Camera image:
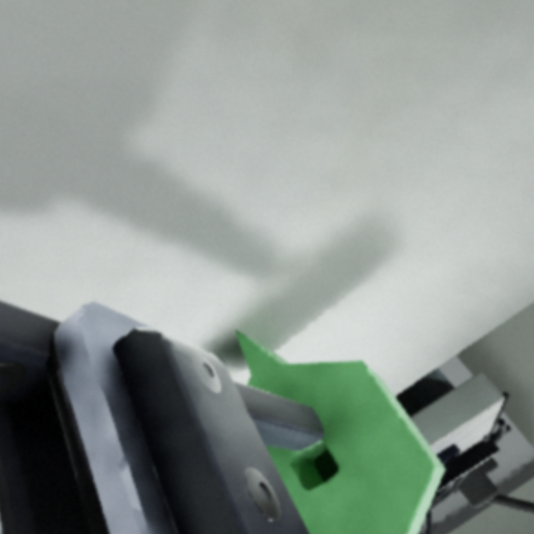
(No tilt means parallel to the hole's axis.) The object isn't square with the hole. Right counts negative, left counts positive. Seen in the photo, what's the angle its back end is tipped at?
6.9°
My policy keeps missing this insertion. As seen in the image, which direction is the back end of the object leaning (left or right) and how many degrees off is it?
Left, 6.9 degrees
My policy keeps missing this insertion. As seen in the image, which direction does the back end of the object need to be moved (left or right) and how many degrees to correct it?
Right, 6.9 degrees
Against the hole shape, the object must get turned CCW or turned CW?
CCW
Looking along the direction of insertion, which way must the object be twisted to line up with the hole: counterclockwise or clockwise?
counterclockwise
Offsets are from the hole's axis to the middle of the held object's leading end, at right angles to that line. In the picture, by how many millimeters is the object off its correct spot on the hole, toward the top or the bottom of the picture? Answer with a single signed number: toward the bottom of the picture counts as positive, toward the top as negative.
-7.5 mm
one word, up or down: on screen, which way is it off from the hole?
up
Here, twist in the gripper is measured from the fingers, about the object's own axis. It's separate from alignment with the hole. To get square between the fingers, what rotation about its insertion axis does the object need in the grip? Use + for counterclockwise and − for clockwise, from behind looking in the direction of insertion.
6.8°
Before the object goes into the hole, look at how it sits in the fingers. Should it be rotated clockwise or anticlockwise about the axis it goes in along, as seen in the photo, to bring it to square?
It should be rotated anticlockwise.
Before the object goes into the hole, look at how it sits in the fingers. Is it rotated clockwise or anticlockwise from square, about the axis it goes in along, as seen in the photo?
It's rotated clockwise from square.
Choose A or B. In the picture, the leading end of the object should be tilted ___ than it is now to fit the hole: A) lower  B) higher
B
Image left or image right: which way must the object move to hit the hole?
Image left
